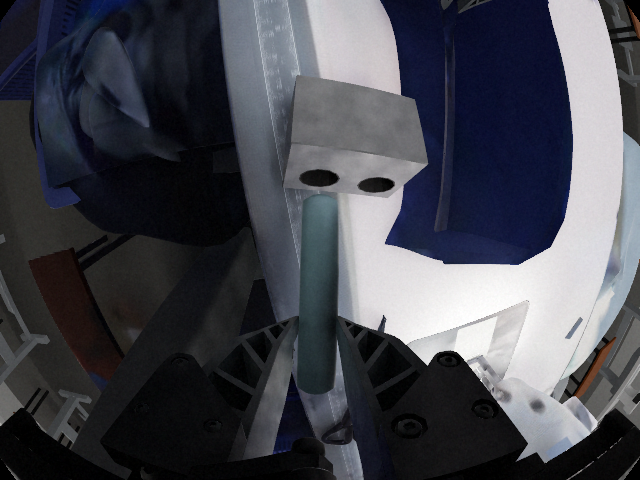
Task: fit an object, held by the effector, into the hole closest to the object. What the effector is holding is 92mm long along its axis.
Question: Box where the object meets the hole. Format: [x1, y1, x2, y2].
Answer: [200, 100, 440, 340]
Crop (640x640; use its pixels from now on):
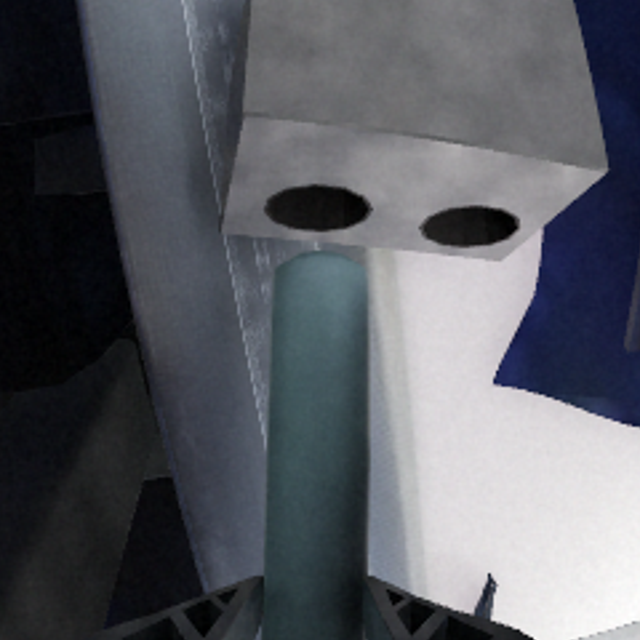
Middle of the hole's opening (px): (318,209)
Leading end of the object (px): (321,262)
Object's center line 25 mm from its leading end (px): (318,395)
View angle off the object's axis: 68°
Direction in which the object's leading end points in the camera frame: [0.02, -0.97, 0.23]
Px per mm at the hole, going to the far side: 2.2
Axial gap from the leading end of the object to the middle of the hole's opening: 13.2 mm
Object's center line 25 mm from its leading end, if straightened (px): (320,395)
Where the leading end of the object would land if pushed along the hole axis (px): (322,198)
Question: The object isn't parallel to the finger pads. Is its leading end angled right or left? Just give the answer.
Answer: Right
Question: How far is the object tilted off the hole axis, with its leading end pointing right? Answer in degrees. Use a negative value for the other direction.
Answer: +1
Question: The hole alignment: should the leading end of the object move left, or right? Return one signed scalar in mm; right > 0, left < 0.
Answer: -0.8
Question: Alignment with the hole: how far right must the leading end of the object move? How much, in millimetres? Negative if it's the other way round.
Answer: -0.8
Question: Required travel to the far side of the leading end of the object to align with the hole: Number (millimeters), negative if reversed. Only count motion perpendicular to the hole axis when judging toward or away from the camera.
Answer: +4.8
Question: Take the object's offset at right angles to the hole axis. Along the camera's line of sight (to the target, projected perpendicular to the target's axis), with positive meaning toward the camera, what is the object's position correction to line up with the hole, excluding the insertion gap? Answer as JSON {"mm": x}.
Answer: {"mm": -4.8}
